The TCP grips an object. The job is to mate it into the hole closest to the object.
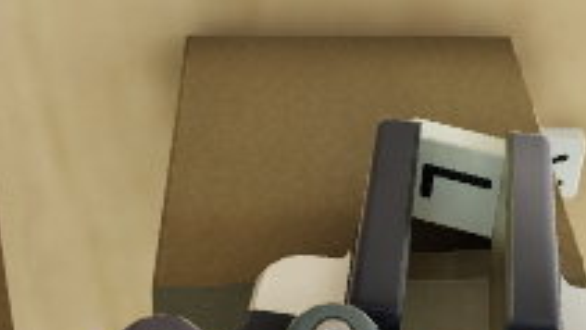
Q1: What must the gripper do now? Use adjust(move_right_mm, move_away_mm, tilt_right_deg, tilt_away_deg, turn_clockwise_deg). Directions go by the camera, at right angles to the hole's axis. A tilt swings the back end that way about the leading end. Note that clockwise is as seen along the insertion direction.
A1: adjust(-1.8, -0.1, 0, 2, -20)

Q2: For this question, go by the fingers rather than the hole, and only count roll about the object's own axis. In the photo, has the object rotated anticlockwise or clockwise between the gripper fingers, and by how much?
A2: It has rotated 9.2° clockwise between the fingers.

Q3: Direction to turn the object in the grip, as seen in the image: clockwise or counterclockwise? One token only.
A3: counterclockwise
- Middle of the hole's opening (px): (439, 229)
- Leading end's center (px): (451, 219)
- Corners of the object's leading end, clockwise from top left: (401, 196), (508, 224), (504, 243), (395, 214)
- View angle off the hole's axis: 43.1 degrees
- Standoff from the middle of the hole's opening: 2.7 mm
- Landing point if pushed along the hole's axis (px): (449, 230)
